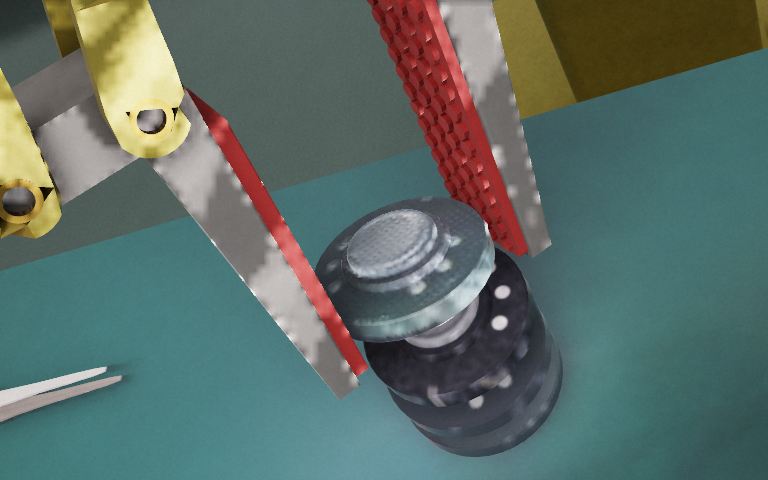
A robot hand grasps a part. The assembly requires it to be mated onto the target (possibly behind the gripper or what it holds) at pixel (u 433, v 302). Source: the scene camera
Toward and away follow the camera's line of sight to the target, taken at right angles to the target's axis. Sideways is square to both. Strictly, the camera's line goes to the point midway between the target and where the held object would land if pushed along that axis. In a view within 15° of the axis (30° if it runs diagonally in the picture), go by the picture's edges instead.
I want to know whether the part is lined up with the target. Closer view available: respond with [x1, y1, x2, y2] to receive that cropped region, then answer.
[270, 90, 550, 370]
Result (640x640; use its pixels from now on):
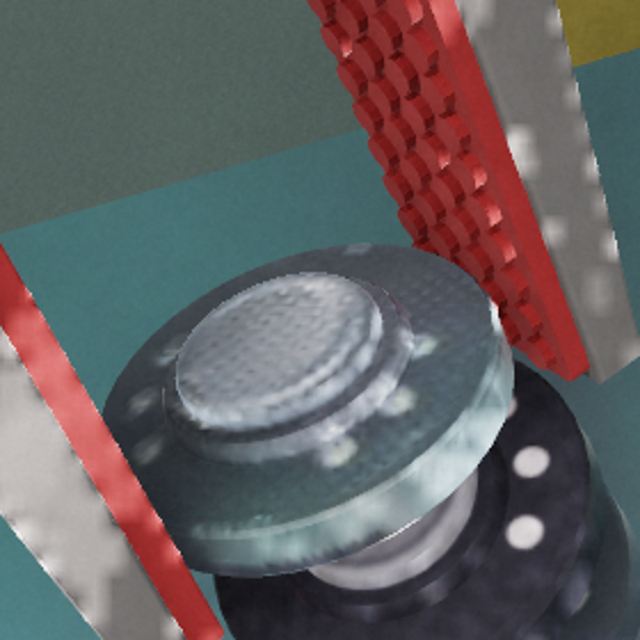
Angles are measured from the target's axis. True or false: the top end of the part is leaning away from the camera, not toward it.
True
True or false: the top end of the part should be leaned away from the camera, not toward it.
False
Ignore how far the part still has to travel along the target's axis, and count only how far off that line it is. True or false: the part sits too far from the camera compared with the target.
True
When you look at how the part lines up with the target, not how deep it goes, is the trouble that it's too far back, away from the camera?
Yes
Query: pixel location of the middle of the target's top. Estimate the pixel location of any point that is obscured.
(372, 486)
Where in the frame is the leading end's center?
(311, 422)
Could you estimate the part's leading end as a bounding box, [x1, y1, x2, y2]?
[117, 285, 514, 580]
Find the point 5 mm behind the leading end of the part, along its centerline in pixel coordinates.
(291, 379)
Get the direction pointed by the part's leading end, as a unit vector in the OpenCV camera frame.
[0.35, 0.74, 0.57]
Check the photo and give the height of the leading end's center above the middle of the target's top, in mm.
7.0
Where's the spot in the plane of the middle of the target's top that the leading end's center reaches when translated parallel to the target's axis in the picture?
(343, 462)
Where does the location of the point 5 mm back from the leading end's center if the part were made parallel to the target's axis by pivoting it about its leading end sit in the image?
(286, 392)
